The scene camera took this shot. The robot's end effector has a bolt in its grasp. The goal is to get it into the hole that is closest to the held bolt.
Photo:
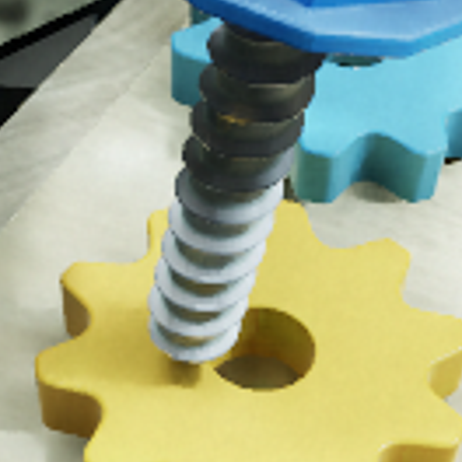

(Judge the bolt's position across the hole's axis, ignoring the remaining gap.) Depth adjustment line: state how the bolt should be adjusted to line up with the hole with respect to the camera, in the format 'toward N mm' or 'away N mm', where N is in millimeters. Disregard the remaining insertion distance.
away 2.3 mm

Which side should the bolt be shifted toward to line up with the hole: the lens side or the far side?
the far side

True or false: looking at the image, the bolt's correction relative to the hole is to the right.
True

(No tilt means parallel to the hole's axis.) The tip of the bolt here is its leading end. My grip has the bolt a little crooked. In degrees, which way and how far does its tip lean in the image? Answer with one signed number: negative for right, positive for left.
10°

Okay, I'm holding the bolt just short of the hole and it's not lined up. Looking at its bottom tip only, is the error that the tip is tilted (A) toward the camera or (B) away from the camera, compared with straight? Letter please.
A

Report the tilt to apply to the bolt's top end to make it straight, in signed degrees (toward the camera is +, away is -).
+5°

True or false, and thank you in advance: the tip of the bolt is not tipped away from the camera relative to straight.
True
